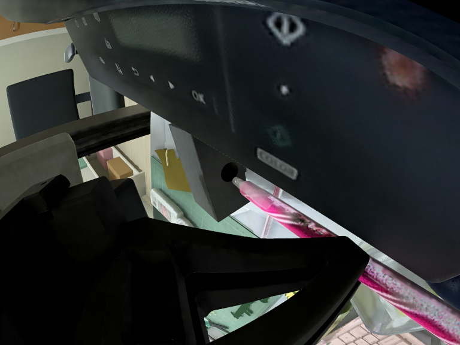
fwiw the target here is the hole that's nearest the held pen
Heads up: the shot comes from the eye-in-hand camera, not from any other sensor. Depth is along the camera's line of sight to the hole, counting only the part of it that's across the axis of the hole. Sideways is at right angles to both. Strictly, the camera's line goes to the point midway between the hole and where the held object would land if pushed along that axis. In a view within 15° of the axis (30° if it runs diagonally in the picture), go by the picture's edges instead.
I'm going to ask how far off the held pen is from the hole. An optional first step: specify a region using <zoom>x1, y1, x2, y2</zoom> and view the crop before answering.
<zoom>180, 120, 280, 220</zoom>
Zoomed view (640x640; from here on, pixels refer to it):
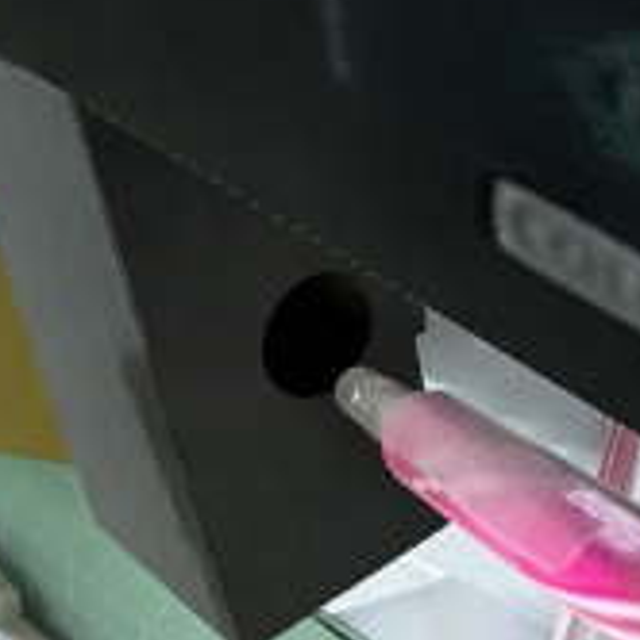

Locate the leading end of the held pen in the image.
(357, 389)

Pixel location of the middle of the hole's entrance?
(318, 335)

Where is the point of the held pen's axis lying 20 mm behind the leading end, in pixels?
(453, 454)

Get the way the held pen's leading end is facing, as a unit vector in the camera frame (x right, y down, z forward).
[-0.42, -0.27, 0.87]

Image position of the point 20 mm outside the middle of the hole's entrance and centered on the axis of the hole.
(432, 398)

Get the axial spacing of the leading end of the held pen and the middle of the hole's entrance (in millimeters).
12.7

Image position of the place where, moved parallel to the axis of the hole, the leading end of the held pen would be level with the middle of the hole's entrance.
(289, 349)

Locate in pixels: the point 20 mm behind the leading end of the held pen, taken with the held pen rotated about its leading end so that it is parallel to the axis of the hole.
(484, 463)

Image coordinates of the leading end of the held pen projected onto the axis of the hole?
(388, 374)

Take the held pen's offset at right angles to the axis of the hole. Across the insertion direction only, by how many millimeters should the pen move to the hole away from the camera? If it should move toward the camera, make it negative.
+2.8 mm

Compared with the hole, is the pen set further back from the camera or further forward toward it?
Further forward

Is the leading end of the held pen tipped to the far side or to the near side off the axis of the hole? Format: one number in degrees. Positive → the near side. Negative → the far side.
-12
